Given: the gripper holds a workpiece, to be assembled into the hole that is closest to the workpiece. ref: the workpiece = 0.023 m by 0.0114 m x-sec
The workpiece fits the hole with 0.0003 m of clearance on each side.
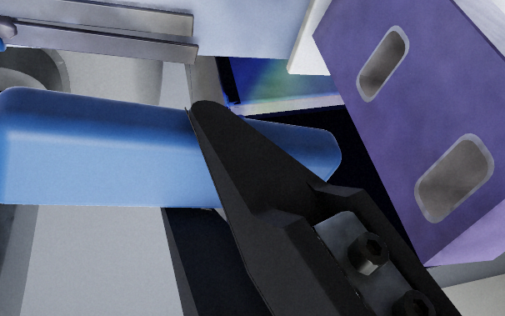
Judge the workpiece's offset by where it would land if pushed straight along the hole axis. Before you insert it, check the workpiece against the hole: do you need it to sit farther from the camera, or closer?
Closer
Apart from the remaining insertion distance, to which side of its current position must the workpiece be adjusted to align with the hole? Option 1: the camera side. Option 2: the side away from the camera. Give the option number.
1
